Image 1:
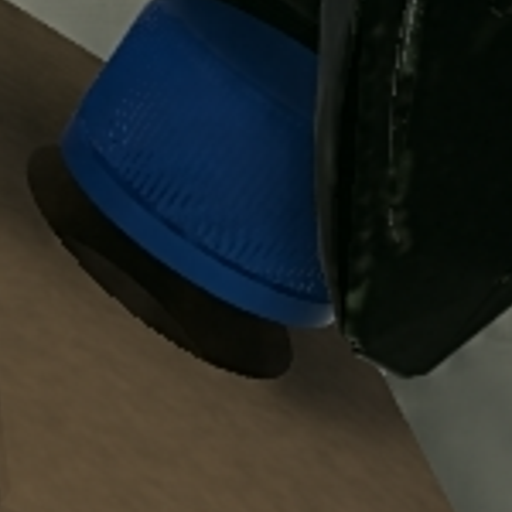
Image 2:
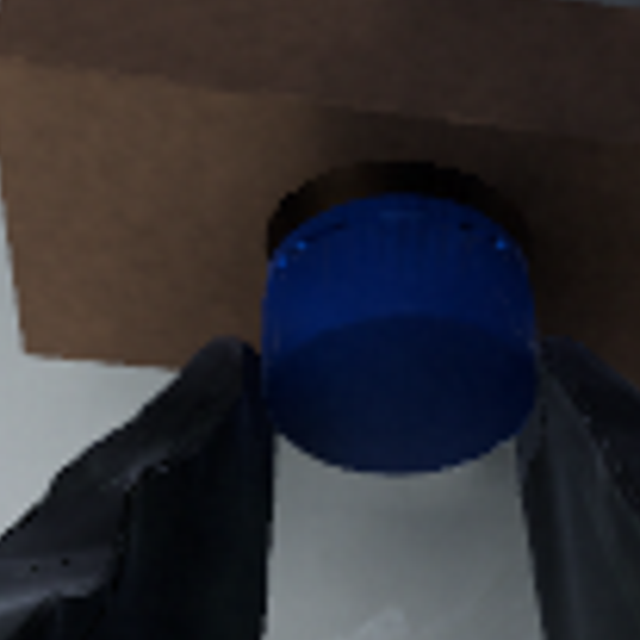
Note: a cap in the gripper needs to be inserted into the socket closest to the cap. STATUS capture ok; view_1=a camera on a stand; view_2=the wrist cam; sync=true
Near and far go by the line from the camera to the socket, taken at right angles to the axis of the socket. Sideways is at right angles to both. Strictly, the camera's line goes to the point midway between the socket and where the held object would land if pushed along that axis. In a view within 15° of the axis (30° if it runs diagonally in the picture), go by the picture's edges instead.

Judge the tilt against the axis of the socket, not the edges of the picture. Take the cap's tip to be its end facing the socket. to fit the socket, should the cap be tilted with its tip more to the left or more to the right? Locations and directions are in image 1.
left

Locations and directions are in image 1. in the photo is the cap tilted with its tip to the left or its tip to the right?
right

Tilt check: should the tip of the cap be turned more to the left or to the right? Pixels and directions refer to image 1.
left
